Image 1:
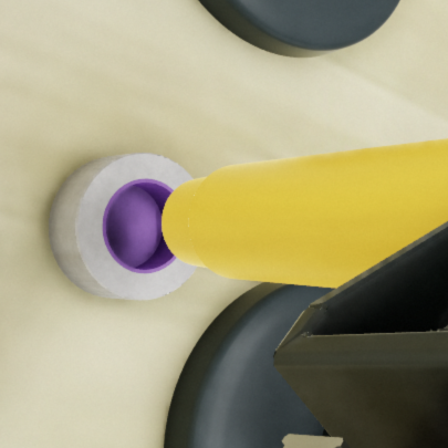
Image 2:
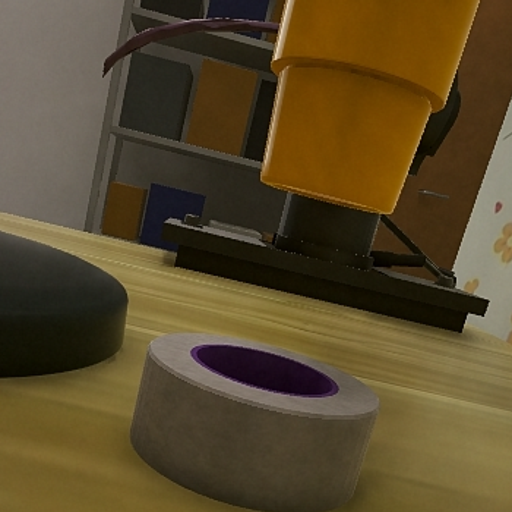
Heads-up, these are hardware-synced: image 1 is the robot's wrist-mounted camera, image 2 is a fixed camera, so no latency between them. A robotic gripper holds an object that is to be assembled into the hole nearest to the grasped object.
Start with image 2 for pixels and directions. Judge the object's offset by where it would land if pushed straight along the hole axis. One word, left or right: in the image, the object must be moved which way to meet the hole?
left
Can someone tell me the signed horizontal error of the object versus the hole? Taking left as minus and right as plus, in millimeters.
+3 mm
